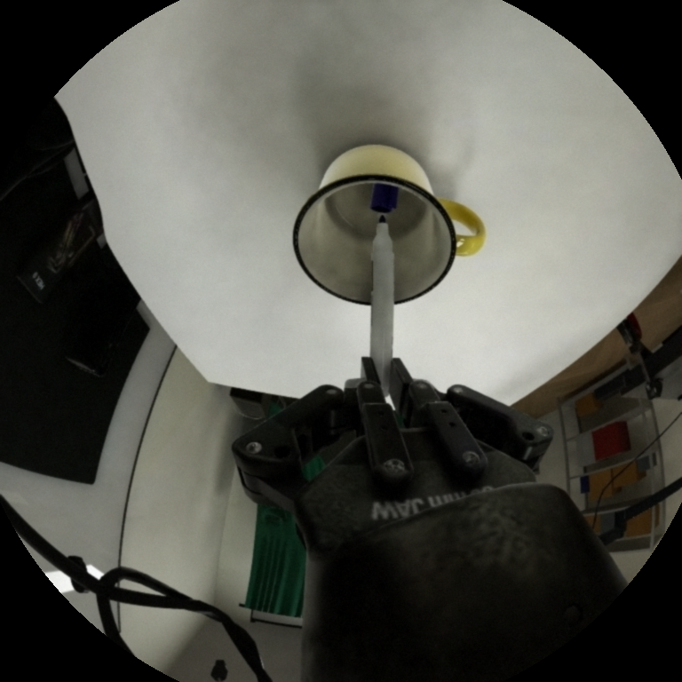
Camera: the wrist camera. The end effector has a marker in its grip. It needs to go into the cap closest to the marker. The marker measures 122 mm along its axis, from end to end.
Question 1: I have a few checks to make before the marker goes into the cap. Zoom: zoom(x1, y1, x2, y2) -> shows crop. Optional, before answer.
zoom(330, 170, 430, 270)
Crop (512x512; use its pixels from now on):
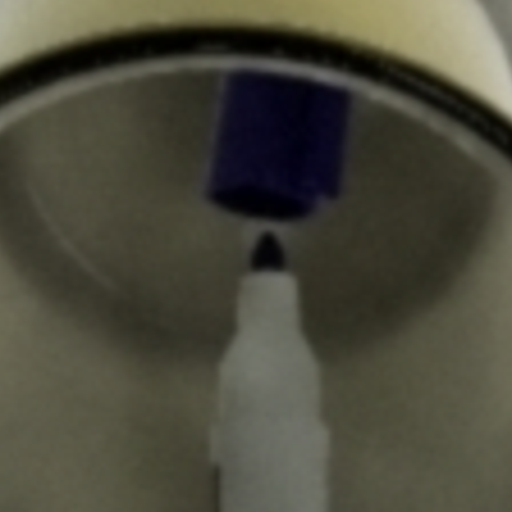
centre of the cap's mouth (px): (260, 203)
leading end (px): (267, 231)
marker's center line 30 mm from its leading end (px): (270, 440)
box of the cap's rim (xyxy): [211, 185, 309, 219]
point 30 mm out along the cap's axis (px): (229, 410)
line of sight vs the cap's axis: 71 degrees
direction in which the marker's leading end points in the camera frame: [0.02, -1.00, -0.06]
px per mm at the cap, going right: 7.5
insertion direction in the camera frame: [0.15, -0.97, -0.19]
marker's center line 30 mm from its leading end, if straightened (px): (235, 443)
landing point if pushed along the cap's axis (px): (272, 199)

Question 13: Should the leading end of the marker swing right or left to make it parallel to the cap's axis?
right

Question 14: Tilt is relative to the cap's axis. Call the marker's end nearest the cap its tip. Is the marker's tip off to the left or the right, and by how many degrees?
The left, 8°

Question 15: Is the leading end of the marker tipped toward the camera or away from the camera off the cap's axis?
away

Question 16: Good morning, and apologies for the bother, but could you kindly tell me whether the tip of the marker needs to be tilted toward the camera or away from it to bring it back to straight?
Toward
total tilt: 11 degrees
